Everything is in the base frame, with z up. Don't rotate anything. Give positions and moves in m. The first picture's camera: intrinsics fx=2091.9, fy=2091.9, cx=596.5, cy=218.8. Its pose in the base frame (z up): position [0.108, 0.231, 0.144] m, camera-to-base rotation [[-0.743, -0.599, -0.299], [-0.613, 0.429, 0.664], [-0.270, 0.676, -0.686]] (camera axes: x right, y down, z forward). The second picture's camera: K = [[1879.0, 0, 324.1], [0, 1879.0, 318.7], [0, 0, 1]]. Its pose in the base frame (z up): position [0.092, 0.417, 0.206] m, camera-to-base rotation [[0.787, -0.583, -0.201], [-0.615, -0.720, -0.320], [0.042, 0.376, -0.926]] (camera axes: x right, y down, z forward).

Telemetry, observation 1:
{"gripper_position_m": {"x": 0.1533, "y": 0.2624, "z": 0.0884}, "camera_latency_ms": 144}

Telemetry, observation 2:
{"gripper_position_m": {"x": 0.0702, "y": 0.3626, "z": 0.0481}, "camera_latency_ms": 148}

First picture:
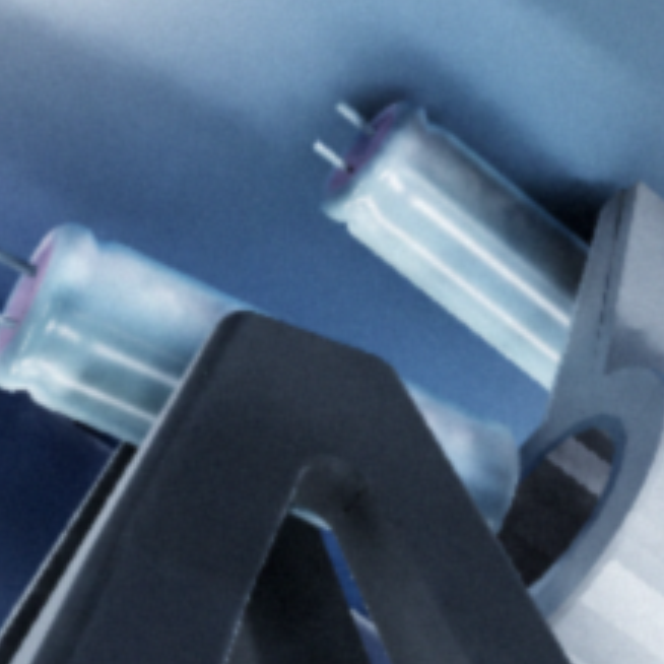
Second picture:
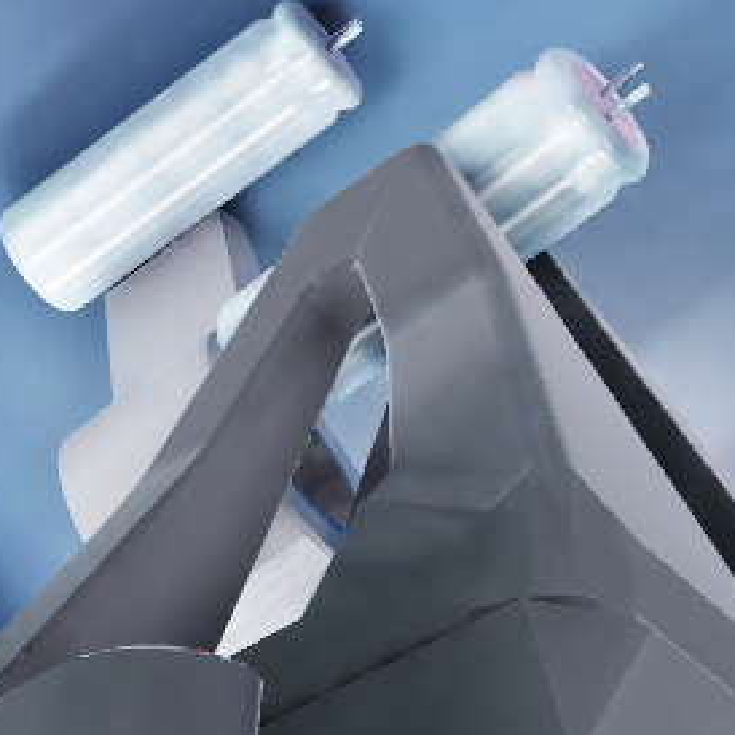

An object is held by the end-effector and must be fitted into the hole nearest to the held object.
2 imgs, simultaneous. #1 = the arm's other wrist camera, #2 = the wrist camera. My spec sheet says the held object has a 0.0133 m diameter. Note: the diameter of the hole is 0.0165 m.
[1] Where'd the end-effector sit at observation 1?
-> {"x": 0.1533, "y": 0.2624, "z": 0.0884}
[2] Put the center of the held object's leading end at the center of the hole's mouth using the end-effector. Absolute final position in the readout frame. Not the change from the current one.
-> {"x": 0.0685, "y": 0.3544, "z": 0.0515}
